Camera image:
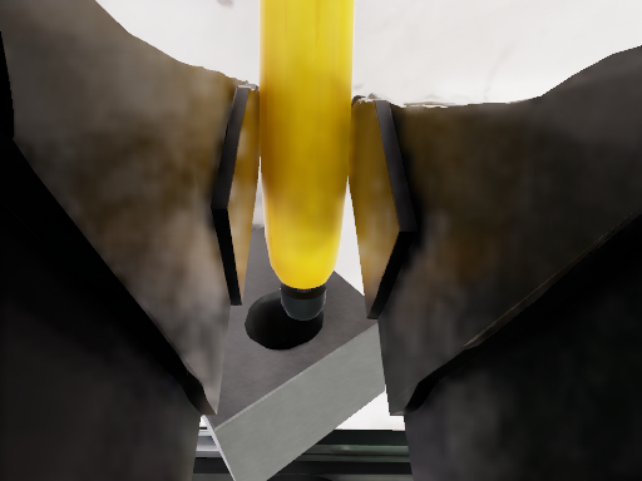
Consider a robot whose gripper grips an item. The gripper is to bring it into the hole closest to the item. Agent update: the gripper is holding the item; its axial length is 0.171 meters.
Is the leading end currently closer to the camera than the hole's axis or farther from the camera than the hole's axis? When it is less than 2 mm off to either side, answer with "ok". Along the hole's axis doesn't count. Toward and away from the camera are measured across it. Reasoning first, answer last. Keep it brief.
Leading end at [303, 311], hole at [284, 317]
Gap along the axis ≈ 5.7 mm
Pushed straight in, it lands at [304, 325]
Its miss has a component of 11.3 px closer to the camera
Scale that way ≈ 2.6 px/mm
Offset = 11.3 / 2.6 = 4.3 mm
Answer: closer
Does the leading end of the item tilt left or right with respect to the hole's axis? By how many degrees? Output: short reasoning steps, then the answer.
Leading end at [303, 311]
50 mm back along its center line: [305, 132]
If it were straight, that would be at [281, 144]
The difference has a component of 27.0 px right
At about 4.73 px/mm, that's 27.0 / 4.73 = 5.7 mm
Its tail end leans asin(5.7 / 50) = 7° that way, so its leading end points left
Answer: left, 7 deg
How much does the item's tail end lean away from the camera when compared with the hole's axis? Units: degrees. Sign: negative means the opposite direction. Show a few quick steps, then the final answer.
If it were straight, the item would be seen about 43° from end-on
It's seen about 51° from end-on
Its tail end leans 51 - 43 = 8° farther from the camera, so its leading end points closer to the camera
Answer: 8
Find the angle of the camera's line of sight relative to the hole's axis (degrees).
42 deg
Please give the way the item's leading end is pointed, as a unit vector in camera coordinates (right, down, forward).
[-0.03, 0.87, 0.49]
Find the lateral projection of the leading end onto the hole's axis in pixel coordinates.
[282, 303]
